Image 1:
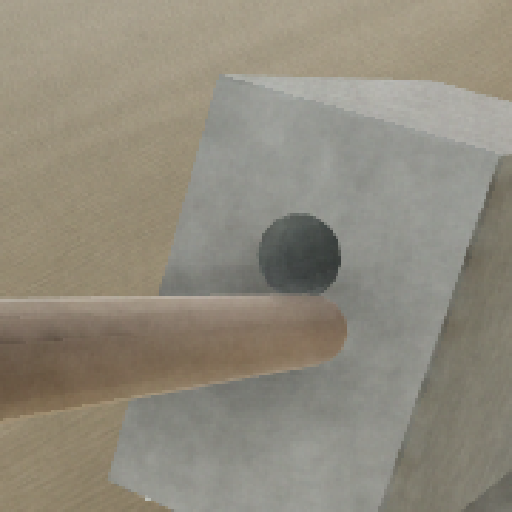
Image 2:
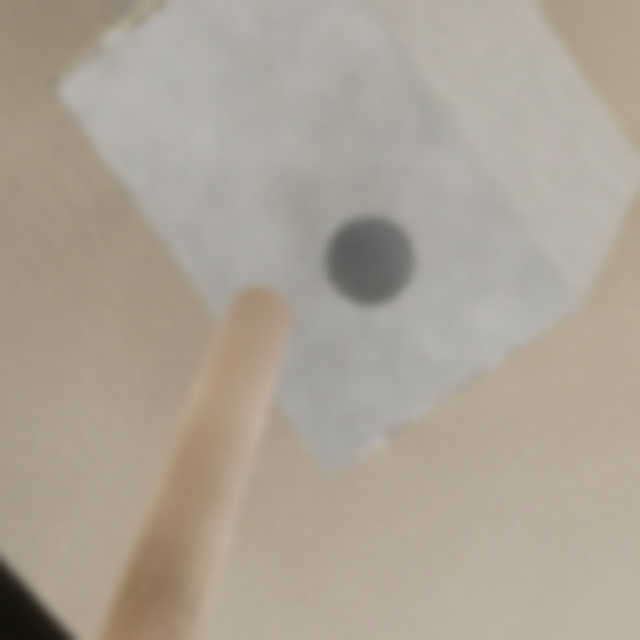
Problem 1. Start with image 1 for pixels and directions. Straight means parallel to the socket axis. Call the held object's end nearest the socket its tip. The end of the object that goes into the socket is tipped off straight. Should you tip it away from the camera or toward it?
toward
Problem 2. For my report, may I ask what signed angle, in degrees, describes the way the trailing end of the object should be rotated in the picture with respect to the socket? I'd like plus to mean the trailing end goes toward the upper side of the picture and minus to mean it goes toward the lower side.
-5°
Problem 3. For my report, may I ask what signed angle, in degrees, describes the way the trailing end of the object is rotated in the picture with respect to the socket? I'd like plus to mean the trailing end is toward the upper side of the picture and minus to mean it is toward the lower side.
+5°
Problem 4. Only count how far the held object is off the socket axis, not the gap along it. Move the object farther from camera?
Yes
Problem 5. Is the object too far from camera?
No
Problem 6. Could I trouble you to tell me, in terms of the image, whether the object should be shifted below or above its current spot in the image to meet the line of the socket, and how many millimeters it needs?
Above, 4.5 mm
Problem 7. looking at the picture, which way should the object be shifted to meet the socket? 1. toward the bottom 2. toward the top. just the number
2
